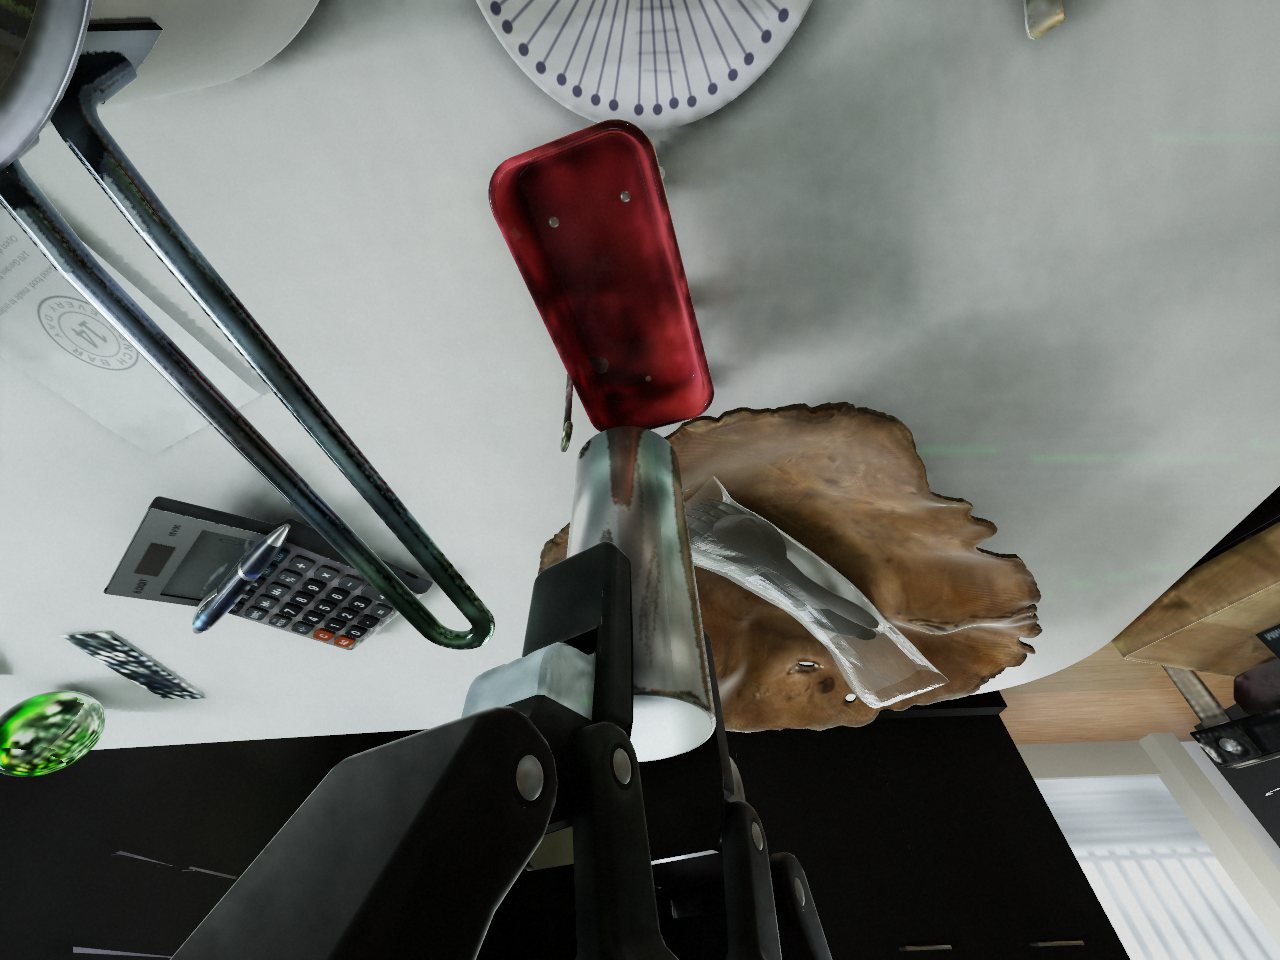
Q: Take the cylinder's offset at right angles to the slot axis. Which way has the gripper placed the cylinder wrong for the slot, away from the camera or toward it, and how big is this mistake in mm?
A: Away from the camera, 33 mm.
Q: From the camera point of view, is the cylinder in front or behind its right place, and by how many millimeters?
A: Behind, 33 mm
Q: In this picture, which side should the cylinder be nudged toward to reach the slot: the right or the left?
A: It should be nudged toward the left.
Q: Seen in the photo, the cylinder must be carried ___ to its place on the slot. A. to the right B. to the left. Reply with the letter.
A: B
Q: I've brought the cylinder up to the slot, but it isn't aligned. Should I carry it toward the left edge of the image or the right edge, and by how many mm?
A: The left edge, 4 mm
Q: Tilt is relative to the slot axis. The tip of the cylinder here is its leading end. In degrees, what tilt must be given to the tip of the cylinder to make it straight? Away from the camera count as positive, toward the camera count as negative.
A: -2°
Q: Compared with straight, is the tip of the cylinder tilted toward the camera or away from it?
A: The tip is tilted 2° away from the camera.
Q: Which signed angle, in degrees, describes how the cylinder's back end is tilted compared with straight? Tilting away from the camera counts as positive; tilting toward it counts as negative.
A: -2°
